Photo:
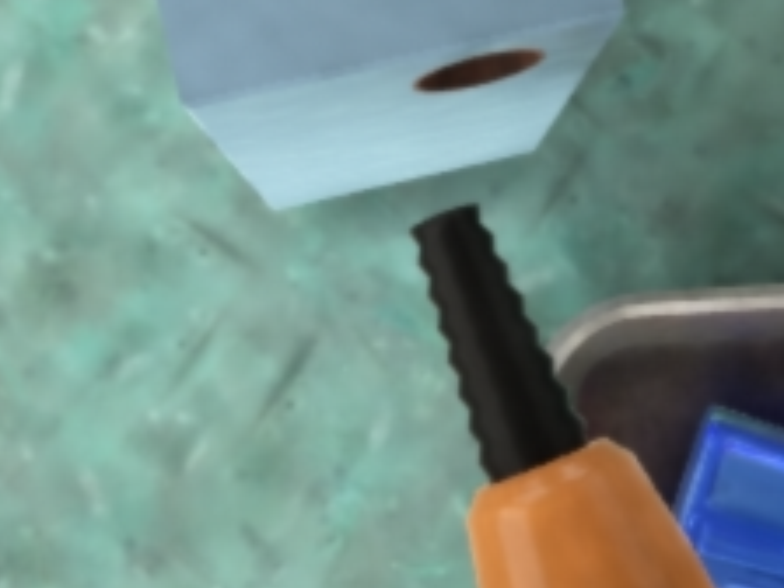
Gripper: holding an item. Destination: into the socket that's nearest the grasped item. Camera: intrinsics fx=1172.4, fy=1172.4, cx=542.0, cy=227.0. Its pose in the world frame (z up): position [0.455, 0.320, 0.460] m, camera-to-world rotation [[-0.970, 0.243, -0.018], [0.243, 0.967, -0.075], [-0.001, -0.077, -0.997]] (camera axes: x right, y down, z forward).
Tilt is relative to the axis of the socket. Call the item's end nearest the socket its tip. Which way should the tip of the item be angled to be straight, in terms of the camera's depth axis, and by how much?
Toward the camera, 5°
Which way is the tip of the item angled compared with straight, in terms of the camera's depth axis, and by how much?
Away from the camera, 5°
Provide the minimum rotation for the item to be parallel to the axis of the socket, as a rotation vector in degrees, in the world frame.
[-4, 0, -8]
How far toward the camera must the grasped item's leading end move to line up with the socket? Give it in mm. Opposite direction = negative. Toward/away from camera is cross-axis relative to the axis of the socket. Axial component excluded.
-2.1
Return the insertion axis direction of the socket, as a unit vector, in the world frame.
[0.00, -1.00, 0.00]
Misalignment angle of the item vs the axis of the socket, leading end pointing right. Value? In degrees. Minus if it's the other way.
-8
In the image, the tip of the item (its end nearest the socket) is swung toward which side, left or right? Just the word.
left
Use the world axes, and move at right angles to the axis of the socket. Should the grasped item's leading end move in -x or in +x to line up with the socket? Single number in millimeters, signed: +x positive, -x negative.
-6.2
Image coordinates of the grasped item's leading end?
(442, 214)
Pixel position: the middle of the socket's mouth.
(479, 71)
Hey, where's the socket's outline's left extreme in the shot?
(417, 86)
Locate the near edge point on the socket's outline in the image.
(477, 57)
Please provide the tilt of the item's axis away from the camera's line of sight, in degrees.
79°
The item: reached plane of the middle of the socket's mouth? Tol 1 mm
No
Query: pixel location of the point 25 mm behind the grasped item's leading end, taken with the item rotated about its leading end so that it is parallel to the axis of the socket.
(510, 491)
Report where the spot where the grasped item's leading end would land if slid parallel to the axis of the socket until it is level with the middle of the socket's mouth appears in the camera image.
(410, 83)
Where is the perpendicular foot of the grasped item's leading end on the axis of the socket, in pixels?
(511, 199)
